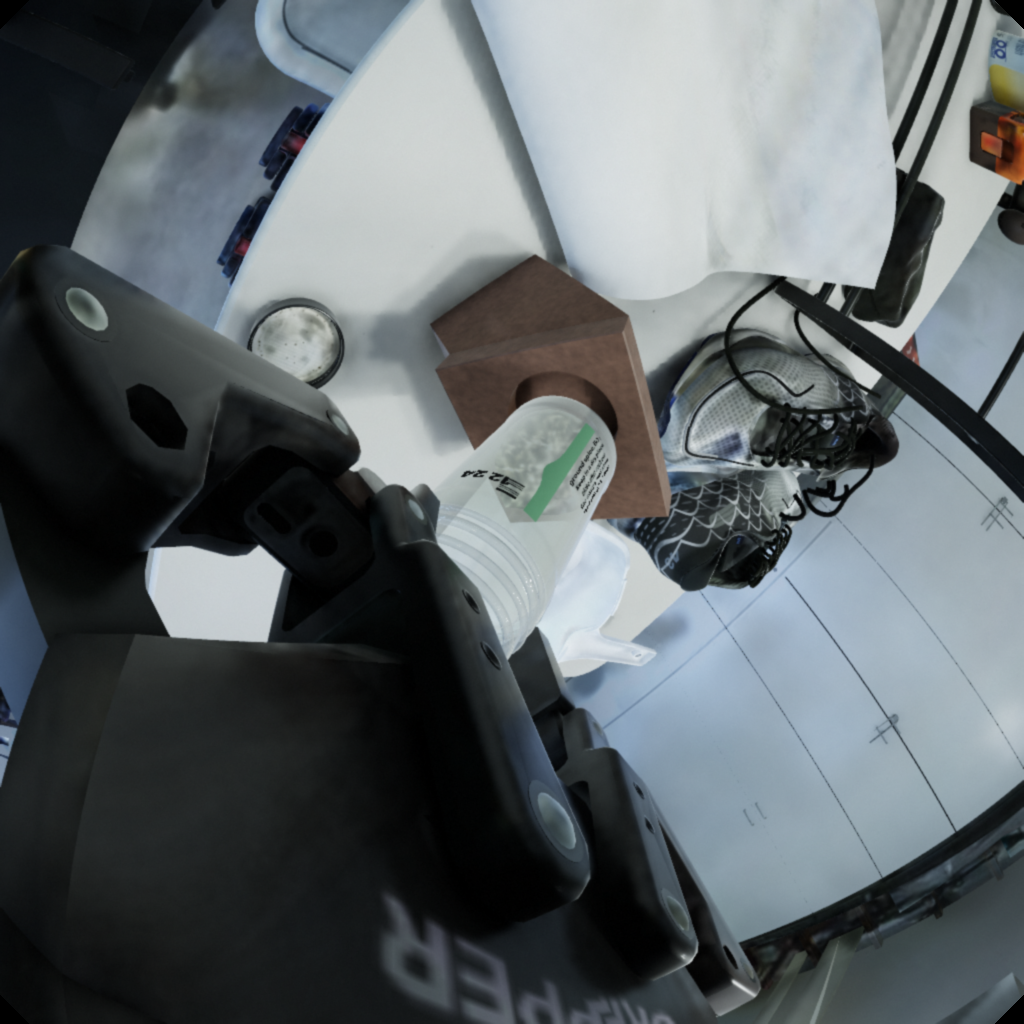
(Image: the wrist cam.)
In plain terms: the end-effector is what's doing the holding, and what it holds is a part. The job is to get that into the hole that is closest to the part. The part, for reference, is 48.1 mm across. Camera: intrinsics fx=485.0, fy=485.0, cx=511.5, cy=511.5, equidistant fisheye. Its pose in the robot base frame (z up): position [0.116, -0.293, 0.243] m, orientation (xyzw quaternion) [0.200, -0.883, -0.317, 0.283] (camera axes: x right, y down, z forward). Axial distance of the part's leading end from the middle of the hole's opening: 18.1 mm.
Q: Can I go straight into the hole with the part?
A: Not yet. Swing the part's rear end 7.3° to the right and 8.9° away from the viewer, pivoting on its leading end. Shift the part 4.3 mm to the left. Then slide it straight in.

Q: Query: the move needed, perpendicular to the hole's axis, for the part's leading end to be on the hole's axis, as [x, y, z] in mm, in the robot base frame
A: [3.2, 0.8, -2.7]

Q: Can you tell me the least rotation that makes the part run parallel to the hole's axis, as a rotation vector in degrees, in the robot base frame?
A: [-4, -8, 7]

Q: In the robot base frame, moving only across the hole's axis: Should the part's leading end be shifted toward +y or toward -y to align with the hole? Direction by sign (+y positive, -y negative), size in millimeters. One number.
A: +0.8
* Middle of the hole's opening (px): [561, 421]
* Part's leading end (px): [560, 449]
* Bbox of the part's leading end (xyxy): [506, 394, 617, 500]
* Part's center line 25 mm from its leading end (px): [538, 478]
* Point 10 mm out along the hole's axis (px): [555, 434]
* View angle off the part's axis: 31.6°
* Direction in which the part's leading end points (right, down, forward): [0.39, -0.52, 0.76]
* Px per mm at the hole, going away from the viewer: 1.8
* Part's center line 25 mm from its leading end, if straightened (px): [543, 489]
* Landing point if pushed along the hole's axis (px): [570, 425]
